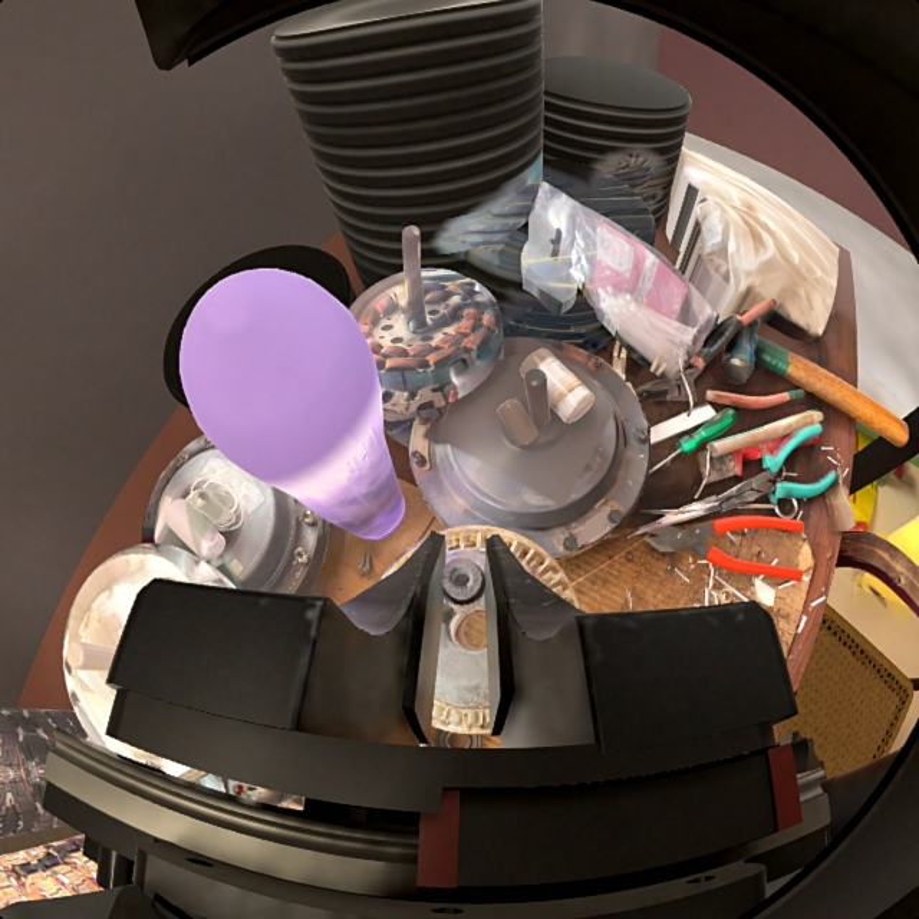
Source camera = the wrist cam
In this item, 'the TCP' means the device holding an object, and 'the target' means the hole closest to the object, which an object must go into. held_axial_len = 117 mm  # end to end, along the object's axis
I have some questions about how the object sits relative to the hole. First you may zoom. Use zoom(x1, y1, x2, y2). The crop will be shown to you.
zoom(380, 510, 550, 680)
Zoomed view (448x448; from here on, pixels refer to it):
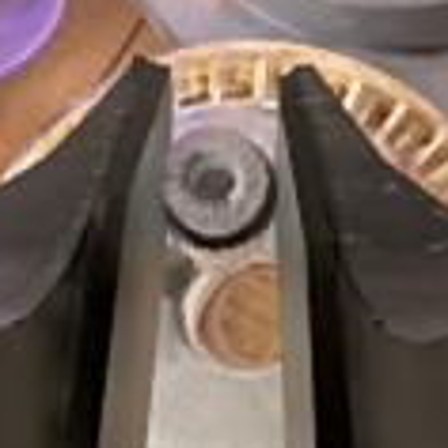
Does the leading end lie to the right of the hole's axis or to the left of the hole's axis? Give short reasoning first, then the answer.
Leading end at (221, 244), hole at (243, 313)
Gap along the axis ≈ 18.0 mm
Pushed straight in, it lands at (229, 250)
Its miss has a component of 14.2 px left
Scale that way ≈ 4.52 px/mm
Offset = 14.2 / 4.52 = 3.1 mm
Final answer: Left
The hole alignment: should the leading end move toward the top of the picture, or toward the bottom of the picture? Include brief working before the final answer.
Leading end at (221, 244), hole at (243, 313)
Gap along the axis ≈ 18.0 mm
Pushed straight in, it lands at (229, 250)
Its miss has a component of 62.7 px toward the top of the picture
Scale that way ≈ 4.4 px/mm
Offset = 62.7 / 4.4 = 14.2 mm
Final answer: Down
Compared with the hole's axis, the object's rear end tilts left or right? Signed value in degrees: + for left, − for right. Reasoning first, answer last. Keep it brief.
Leading end at (221, 244)
50 mm back along its center line: (219, 225)
If it were straight, that would be at (195, 221)
The difference has a component of 24.1 px right
At about 6.01 px/mm, that's 24.1 / 6.01 = 4.0 mm
Its rear end leans asin(4.0 / 50) = 5° that way, so its leading end points left
Final answer: -5
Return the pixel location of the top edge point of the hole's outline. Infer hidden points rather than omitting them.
(243, 252)
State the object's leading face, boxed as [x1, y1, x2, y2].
[188, 211, 255, 277]
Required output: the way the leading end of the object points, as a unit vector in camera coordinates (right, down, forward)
[0.02, 0.38, 0.93]
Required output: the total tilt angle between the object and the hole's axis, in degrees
5 degrees
